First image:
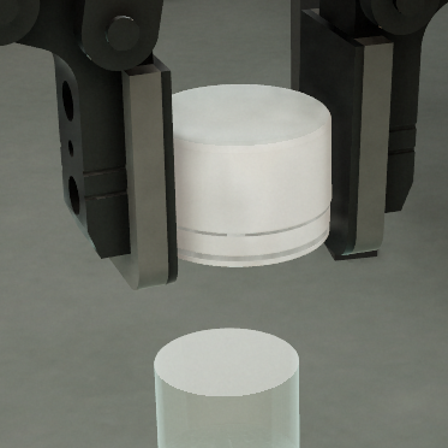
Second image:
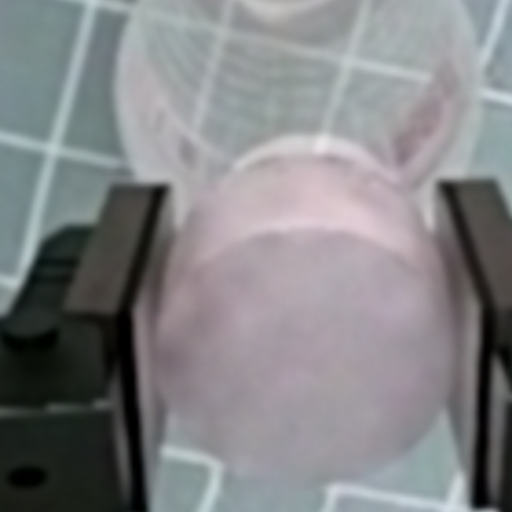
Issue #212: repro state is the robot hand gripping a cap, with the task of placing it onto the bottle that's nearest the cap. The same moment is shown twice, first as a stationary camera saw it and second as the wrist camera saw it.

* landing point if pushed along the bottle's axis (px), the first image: (241, 372)
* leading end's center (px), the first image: (238, 229)
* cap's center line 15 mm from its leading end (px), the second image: (305, 338)
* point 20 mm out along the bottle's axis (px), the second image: (312, 289)
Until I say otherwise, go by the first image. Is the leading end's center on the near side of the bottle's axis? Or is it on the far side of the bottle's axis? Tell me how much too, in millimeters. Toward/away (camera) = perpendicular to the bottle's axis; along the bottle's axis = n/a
4 mm to the near side
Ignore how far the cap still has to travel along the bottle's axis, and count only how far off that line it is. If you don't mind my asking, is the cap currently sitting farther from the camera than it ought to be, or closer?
closer
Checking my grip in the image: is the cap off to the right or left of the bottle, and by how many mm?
Right, 3 mm
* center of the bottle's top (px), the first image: (226, 361)
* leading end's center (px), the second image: (304, 278)
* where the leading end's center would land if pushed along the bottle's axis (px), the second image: (299, 191)
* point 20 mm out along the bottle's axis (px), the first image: (223, 259)
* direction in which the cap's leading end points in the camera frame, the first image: [0.02, 0.89, 0.45]
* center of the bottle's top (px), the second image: (308, 226)
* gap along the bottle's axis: 27 mm
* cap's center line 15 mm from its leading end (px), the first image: (237, 146)
